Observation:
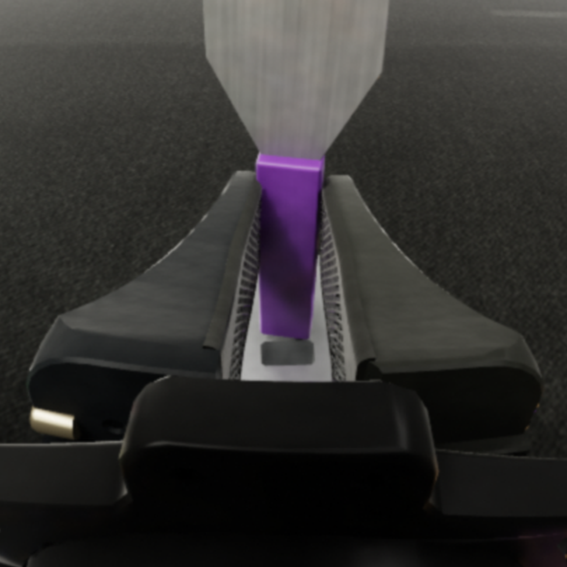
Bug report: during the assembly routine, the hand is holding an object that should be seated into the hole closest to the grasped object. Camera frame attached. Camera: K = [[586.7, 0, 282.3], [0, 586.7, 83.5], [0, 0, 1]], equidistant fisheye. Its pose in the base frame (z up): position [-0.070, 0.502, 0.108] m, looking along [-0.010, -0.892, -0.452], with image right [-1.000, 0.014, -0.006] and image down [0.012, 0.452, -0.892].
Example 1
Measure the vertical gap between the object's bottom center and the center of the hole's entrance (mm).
2.1 mm

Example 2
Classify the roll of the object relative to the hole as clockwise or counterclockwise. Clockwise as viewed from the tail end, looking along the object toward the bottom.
Clockwise

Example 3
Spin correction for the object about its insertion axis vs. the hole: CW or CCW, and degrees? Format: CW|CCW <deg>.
CCW 10

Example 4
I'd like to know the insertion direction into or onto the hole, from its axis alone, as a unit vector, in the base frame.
[0.00, 0.00, -1.00]

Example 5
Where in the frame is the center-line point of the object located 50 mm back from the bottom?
(290, 196)

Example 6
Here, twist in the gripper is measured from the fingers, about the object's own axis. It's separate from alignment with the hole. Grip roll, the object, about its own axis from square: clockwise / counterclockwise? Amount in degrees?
Clockwise, 7°

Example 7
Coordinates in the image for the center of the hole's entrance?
(287, 353)

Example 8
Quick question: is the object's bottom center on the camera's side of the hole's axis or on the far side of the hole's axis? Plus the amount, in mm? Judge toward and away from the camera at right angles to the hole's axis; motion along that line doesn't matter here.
Far side, 7.6 mm

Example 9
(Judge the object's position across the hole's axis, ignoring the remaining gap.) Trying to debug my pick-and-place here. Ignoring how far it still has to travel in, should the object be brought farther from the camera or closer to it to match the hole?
Closer

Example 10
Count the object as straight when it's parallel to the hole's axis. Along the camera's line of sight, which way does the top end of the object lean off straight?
Toward the camera

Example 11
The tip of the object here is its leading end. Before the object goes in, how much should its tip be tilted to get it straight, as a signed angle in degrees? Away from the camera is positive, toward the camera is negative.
-4°

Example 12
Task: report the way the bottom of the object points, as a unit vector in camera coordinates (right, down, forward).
[-0.01, 0.86, 0.51]

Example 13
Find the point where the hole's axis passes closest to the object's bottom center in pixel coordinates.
(287, 348)

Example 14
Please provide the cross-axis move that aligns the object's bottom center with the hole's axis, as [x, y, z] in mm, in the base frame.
[-0.2, 7.7, 0.0]

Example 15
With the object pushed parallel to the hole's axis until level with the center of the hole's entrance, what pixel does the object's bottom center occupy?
(286, 332)

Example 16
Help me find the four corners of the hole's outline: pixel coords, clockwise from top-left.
(260, 341), (313, 340), (315, 364), (260, 366)

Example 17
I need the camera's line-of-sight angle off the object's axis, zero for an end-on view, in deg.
35°

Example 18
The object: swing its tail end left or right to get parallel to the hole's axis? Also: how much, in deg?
Left, 1°

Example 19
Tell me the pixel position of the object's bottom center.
(286, 327)

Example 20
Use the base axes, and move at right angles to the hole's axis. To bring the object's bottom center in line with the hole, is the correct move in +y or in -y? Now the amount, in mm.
+y, 7.7 mm
